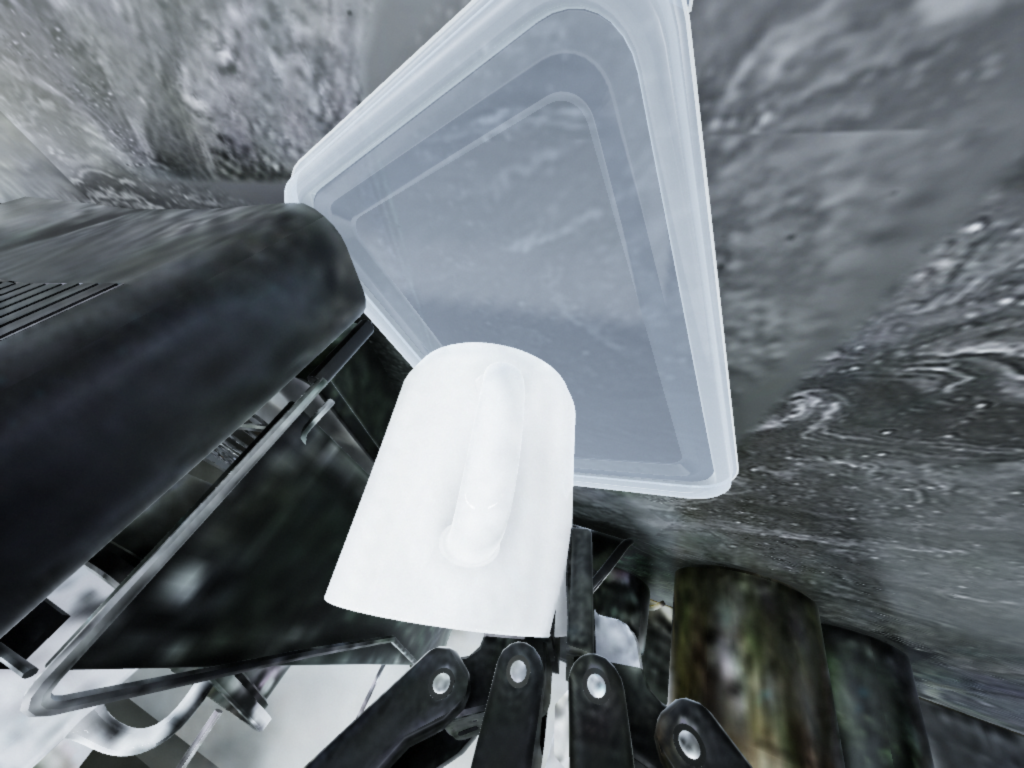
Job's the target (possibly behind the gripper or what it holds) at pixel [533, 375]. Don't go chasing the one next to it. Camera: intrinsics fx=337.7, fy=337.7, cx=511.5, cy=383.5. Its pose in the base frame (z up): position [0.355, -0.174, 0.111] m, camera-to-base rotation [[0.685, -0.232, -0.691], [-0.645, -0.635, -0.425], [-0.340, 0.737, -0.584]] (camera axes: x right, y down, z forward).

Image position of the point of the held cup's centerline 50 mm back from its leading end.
(473, 495)
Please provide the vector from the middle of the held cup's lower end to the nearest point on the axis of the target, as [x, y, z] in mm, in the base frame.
[14.4, -8.6, 0.0]
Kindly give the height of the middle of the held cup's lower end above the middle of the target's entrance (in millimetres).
10.2 mm
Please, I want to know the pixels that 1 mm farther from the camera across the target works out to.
1.3
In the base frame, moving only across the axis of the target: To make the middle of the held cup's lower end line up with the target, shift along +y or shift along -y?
-y
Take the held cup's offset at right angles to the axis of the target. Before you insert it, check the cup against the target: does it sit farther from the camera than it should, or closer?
Farther
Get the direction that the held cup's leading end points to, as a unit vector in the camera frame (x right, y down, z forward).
[0.12, -0.85, 0.51]
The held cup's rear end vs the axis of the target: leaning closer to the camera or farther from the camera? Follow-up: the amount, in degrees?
Farther, 4 degrees
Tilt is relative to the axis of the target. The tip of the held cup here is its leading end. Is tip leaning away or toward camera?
toward
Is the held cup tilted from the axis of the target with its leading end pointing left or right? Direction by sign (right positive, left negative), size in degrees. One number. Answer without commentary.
-14
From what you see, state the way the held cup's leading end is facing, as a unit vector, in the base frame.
[-0.07, 0.24, -0.97]
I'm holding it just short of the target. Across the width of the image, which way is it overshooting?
To the left.
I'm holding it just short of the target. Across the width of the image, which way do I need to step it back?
To the right.
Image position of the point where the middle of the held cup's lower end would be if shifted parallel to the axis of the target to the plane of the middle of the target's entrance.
(500, 371)
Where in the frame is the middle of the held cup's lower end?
(492, 386)
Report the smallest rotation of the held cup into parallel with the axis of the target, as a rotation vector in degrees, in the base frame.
[-14, -4, 0]
